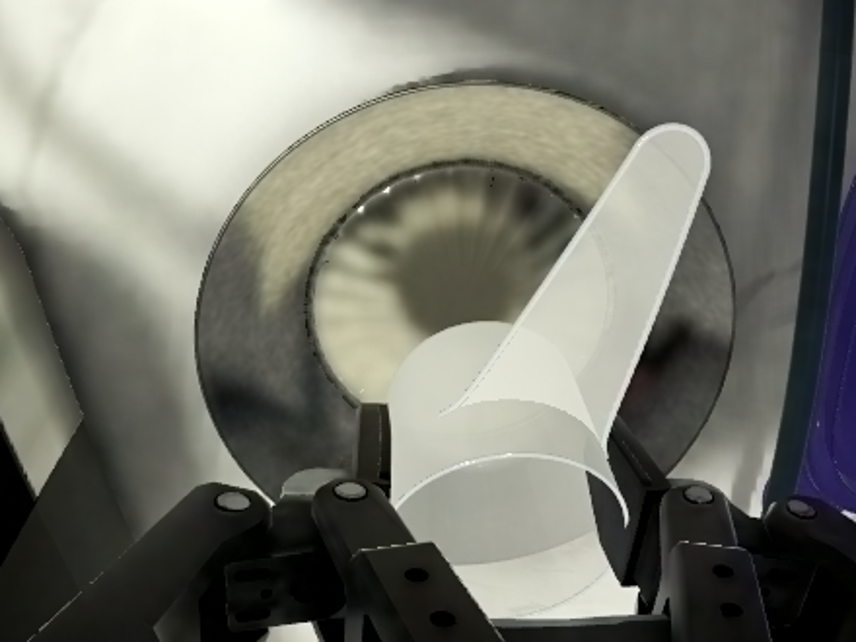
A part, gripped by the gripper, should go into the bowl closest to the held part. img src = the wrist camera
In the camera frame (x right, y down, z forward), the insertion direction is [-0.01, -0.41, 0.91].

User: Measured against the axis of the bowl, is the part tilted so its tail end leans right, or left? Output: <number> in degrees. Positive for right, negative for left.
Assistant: -1
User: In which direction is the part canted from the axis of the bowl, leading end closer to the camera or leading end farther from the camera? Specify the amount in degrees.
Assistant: 5 deg closer
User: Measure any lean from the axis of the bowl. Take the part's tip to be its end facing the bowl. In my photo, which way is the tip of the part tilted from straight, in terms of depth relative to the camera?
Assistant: Toward the camera
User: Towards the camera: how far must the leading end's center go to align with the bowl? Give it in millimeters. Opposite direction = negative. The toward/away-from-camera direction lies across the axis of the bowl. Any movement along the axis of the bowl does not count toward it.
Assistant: +6.2
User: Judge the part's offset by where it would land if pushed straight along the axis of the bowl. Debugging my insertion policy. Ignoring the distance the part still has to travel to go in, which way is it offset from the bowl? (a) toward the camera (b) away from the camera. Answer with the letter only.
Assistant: b
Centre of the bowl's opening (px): (473, 363)
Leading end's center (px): (480, 395)
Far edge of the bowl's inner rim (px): (512, 556)
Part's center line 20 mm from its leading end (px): (489, 451)
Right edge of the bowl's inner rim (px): (732, 305)
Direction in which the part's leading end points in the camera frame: [-0.01, -0.49, 0.87]
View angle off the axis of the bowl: 30 deg
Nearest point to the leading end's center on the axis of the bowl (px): (475, 373)
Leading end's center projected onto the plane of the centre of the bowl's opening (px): (478, 385)
